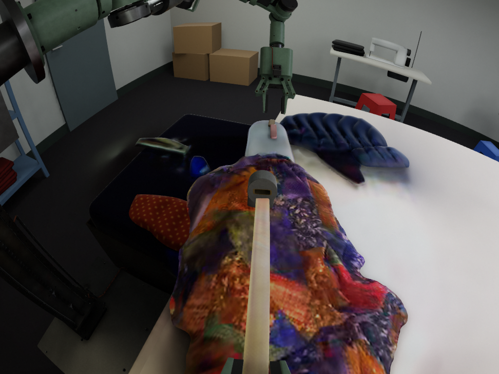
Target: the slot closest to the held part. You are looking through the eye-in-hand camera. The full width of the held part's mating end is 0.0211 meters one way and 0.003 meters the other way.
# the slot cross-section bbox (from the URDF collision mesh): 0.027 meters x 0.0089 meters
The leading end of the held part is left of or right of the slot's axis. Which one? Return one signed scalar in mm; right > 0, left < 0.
0.8
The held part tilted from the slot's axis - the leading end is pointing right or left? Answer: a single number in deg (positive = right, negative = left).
1
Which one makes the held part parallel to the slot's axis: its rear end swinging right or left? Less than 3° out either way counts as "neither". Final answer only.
neither
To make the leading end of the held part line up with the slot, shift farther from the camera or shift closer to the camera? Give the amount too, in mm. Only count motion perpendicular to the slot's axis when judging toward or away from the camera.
4.3 mm farther
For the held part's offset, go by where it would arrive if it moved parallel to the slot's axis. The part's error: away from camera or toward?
Toward the camera.
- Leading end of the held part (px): (262, 198)
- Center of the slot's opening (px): (262, 192)
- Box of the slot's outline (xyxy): [254, 189, 270, 194]
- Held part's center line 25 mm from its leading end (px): (262, 207)
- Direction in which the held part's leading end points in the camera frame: [0.06, -0.49, 0.87]
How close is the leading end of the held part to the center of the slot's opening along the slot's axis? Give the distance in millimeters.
Can't tell exactly from this far: probably 0 to 41 mm. A closer look would help.
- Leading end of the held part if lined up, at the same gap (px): (262, 201)
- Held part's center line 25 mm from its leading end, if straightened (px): (262, 207)
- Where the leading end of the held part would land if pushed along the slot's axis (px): (262, 189)
